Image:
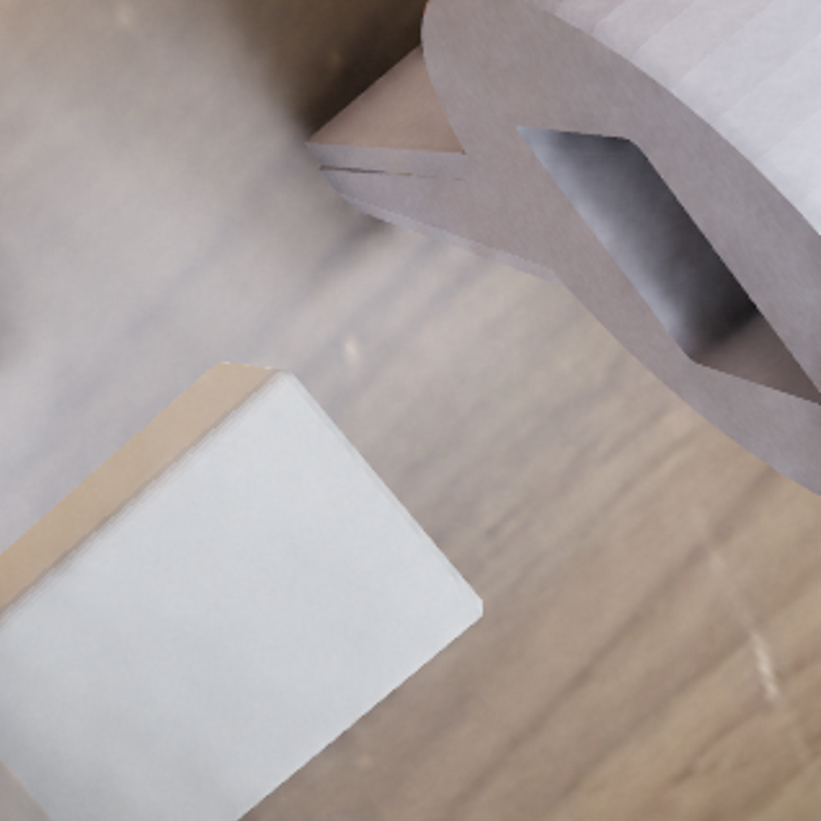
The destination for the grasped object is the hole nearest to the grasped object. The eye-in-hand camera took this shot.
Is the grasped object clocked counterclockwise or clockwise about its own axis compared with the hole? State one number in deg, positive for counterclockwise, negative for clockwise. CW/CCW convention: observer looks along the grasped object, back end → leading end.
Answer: 7
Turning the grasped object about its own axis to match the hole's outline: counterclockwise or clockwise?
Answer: clockwise
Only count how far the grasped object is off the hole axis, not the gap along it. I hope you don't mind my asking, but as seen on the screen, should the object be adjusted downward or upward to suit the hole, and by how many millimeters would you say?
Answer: Downward, 2.2 mm
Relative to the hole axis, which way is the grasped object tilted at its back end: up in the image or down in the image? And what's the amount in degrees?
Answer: down, 1°
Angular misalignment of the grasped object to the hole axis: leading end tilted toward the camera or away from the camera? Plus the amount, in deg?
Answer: away, 4°
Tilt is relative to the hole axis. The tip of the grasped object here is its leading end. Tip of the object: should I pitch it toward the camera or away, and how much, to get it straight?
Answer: Toward, 4°
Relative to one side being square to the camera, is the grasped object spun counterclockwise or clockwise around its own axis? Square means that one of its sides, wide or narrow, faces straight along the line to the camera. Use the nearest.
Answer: clockwise
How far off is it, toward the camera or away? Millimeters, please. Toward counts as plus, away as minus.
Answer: +2.3 mm
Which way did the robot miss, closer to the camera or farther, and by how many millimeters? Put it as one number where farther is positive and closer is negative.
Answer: -2.3 mm
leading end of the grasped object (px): x=351, y=475
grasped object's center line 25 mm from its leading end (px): x=71, y=718
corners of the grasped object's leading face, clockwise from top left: x=222, y=353, x=286, y=363, x=495, y=610, x=408, y=571
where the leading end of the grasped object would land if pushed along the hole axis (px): x=648, y=228
